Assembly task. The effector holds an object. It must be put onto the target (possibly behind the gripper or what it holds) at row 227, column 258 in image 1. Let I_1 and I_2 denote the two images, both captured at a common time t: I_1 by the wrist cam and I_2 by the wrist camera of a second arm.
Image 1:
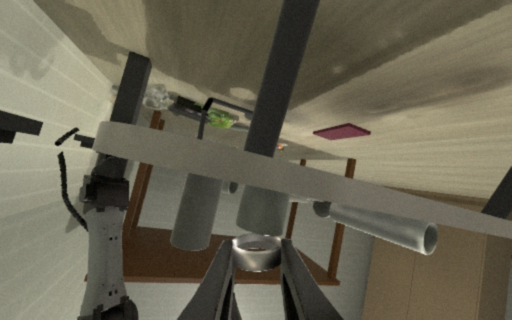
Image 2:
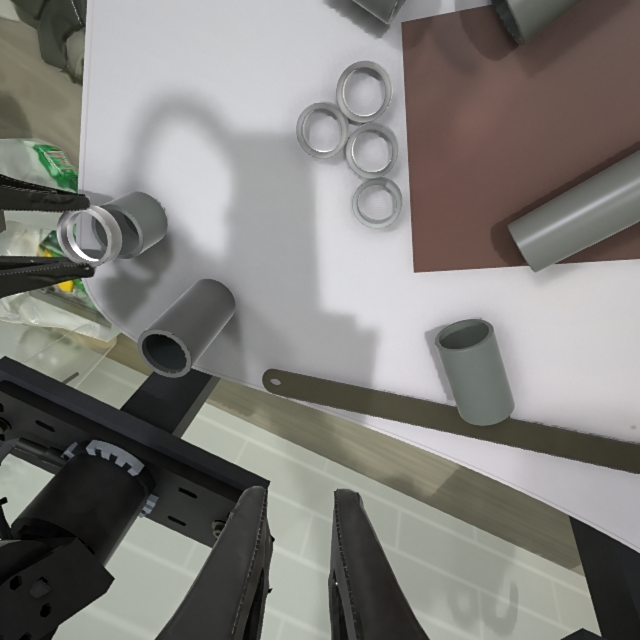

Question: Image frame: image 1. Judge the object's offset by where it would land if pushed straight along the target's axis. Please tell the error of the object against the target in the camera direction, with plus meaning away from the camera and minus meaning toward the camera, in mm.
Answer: -7.4 mm

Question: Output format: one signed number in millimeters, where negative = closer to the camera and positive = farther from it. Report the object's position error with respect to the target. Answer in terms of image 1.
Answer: -7.4

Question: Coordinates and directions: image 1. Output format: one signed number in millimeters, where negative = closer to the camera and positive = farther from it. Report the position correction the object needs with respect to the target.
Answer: 7.4

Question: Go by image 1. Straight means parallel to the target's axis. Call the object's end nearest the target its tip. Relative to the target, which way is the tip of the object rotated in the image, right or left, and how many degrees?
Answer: Left, 13 degrees

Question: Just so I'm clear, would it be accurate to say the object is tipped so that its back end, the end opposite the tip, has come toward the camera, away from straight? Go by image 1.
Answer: No
